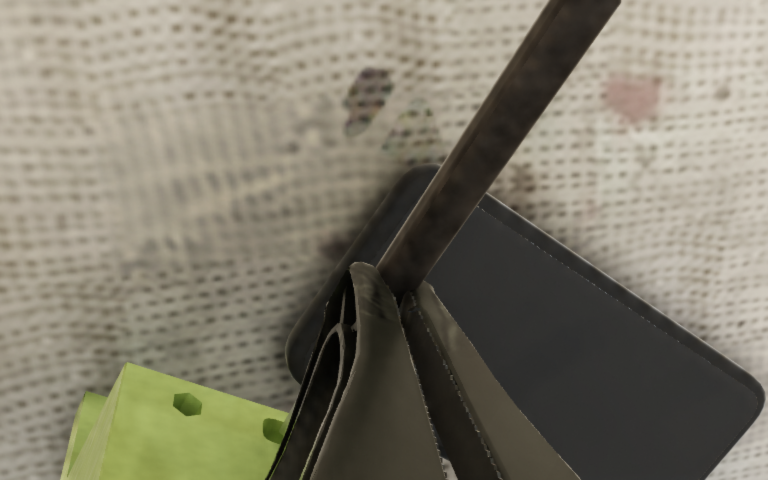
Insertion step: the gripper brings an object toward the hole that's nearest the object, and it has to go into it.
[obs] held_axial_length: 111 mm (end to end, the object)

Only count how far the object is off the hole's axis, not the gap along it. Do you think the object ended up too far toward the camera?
Yes
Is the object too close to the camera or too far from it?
Too close
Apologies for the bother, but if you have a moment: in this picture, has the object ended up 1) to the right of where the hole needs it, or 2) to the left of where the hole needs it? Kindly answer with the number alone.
1
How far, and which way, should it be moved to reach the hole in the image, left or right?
2.0 mm left
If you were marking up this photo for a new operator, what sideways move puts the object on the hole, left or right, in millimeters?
Left, 2.0 mm
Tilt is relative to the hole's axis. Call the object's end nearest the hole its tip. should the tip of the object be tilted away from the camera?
no
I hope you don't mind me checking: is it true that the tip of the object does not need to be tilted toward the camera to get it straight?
No
